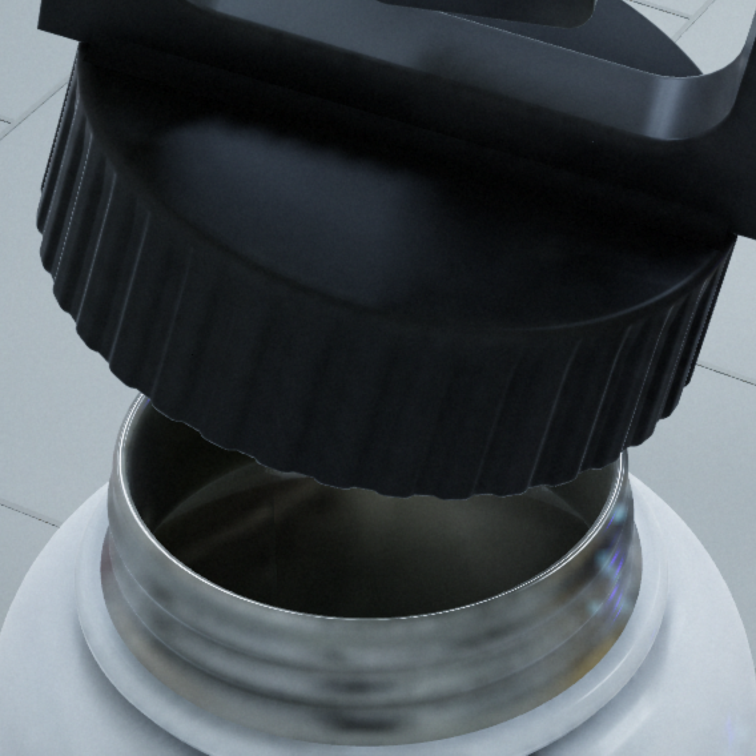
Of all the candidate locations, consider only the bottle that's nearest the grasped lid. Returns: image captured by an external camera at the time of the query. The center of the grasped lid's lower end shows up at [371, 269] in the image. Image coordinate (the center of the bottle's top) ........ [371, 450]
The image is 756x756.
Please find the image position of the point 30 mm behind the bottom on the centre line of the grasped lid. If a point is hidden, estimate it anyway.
[436, 35]
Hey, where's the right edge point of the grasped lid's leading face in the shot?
[696, 322]
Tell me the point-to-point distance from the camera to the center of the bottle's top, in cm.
42.4 cm
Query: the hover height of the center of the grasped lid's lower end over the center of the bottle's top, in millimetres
35.3 mm
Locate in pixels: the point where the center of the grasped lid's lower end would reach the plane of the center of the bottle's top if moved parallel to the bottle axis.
[373, 530]
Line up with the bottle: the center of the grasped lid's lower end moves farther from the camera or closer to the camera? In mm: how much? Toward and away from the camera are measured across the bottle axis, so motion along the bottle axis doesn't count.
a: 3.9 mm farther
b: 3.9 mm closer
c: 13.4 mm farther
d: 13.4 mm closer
c
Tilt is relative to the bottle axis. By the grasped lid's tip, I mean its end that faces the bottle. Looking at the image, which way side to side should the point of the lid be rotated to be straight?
Right
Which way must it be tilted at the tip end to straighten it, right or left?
right
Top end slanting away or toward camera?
toward
